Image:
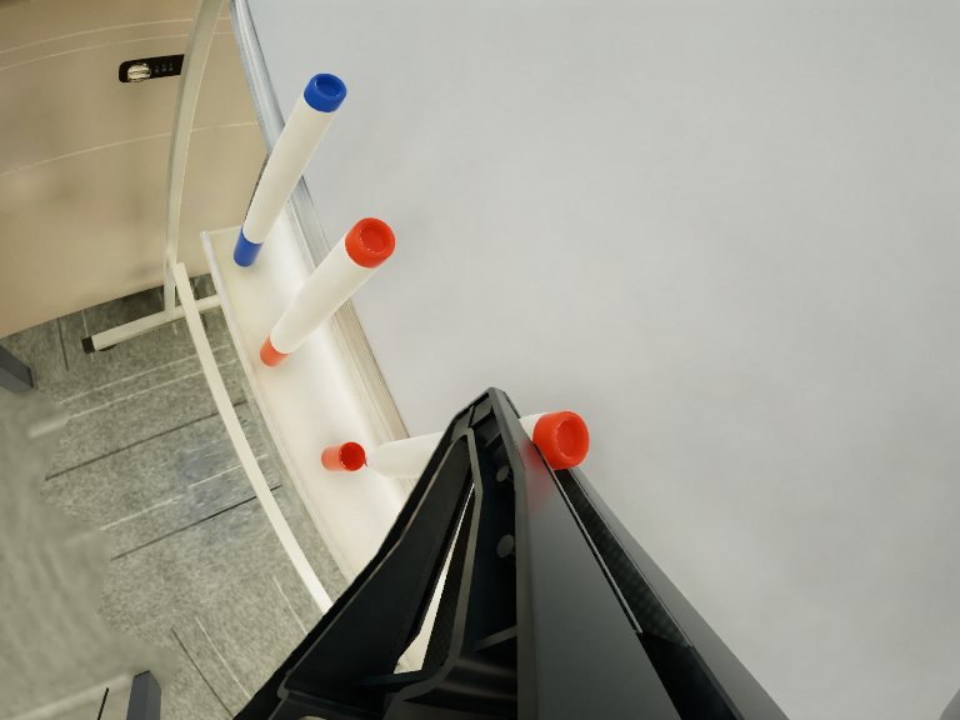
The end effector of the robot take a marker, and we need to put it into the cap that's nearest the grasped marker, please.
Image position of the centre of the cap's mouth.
(352,456)

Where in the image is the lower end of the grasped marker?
(366,462)

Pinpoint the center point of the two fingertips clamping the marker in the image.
(500,423)

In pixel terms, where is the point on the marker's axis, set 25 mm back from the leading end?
(395,459)

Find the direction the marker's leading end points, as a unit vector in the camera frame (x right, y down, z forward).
[-0.58, 0.23, 0.78]

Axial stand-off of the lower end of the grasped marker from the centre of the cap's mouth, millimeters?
4 mm

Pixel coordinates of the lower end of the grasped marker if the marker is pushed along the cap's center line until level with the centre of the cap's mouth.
(362,462)

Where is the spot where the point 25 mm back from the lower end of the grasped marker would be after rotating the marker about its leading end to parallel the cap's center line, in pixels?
(397,459)

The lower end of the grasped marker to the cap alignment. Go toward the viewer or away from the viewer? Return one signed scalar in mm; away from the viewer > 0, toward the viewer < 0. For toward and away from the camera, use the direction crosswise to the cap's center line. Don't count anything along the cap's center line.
-3

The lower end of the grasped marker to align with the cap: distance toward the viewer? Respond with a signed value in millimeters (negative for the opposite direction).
3

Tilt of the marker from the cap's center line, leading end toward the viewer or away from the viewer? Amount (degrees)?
Away, 1°

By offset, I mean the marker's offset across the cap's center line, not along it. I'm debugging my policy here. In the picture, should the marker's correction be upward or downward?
Upward

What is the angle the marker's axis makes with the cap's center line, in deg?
1°
